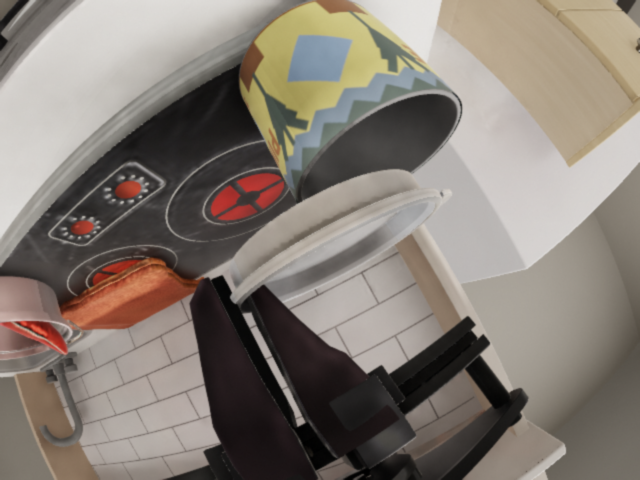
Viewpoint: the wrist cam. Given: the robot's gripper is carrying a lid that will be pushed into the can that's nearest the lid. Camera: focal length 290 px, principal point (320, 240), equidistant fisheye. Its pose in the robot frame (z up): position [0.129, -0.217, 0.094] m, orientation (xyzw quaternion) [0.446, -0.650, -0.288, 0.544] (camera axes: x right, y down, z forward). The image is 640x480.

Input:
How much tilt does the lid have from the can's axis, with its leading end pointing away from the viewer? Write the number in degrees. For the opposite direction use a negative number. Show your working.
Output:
If it were straight, the lid would be seen about 75° from end-on
It's seen about 75° from end-on
Its tail end leans 75 - 75 = 0°
Final answer: 0
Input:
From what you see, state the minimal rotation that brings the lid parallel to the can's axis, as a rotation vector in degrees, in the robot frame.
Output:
[0, 0, 0]
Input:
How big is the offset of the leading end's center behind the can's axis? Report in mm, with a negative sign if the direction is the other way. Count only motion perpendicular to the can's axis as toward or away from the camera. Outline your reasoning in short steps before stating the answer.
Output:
Leading end at (325, 232), can at (384, 160)
Gap along the axis ≈ 13.3 mm
Pushed straight in, it lands at (304, 194)
Its miss has a component of 12.1 px toward the viewer
Scale that way ≈ 1.24 px/mm
Offset = 12.1 / 1.24 = 9.8 mm
Final answer: -9.8
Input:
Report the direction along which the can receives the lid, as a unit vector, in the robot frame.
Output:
[0.00, 0.00, -1.00]
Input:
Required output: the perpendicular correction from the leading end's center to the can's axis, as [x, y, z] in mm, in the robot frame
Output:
[-1.1, -28.5, 0.0]
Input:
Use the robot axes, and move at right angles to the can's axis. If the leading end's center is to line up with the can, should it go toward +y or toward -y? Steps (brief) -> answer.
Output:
Move to the right ≈ 26.8 mm, along [0.31, -0.95, 0.00]
Move away from the viewer ≈ 9.8 mm, along [-0.95, -0.31, 0.00]
y: 26.8 × -0.95 + 9.8 × -0.31 = -28.5 mm
Final answer: -y
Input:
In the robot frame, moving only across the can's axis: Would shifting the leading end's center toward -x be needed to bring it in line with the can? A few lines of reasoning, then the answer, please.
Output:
Move to the right ≈ 26.8 mm, along [0.31, -0.95, 0.00]
Move away from the viewer ≈ 9.8 mm, along [-0.95, -0.31, 0.00]
x: 26.8 × 0.31 + 9.8 × -0.95 = -1.0 mm
Final answer: Yes
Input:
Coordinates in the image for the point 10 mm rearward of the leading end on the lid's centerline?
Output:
(341, 263)
